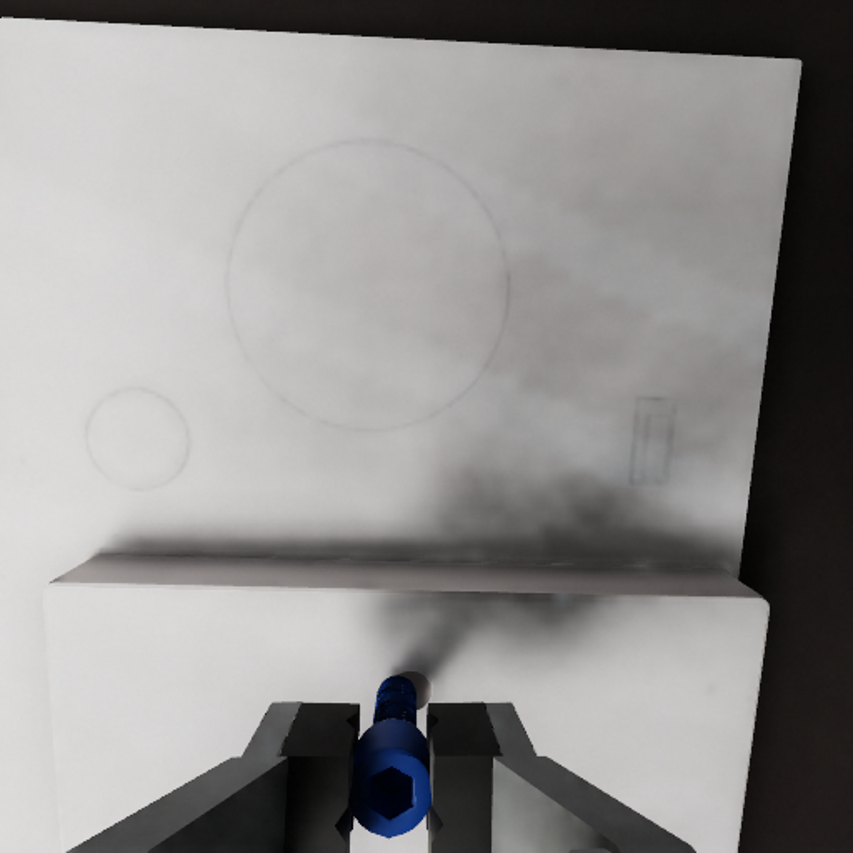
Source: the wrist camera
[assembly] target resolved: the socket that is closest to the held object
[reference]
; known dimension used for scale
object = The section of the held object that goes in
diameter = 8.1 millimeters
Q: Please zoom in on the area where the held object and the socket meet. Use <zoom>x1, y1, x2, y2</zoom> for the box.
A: <zoom>250, 583, 520, 853</zoom>
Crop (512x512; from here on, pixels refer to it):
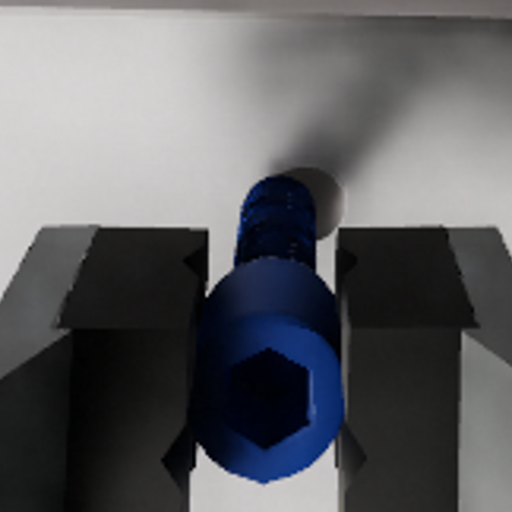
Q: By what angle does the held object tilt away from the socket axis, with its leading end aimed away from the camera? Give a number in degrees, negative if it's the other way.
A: 11
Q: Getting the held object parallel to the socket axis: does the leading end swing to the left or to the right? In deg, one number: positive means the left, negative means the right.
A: 0
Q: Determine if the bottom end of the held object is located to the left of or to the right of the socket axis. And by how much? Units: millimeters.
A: left, 3 mm
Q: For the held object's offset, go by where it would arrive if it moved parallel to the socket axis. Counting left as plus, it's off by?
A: 3 mm
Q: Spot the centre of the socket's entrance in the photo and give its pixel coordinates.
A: [304, 206]
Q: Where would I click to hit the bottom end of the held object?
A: [278, 210]
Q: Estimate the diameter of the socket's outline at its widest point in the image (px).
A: 81 px
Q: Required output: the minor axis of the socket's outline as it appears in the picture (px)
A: 74 px
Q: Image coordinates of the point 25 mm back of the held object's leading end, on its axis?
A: [268, 368]
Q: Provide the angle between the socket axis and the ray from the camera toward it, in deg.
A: 37°
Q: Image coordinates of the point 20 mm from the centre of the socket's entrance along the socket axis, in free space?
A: [301, 363]
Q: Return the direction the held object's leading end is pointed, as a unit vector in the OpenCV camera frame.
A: [-0.03, 0.07, 1.00]
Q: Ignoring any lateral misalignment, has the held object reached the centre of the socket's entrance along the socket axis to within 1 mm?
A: yes
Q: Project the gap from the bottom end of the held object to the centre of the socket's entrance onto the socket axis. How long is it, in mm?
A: 1 mm
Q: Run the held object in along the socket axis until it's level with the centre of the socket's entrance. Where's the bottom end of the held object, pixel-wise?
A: [278, 204]
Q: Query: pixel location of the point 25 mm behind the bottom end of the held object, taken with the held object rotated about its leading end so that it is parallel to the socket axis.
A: [265, 426]
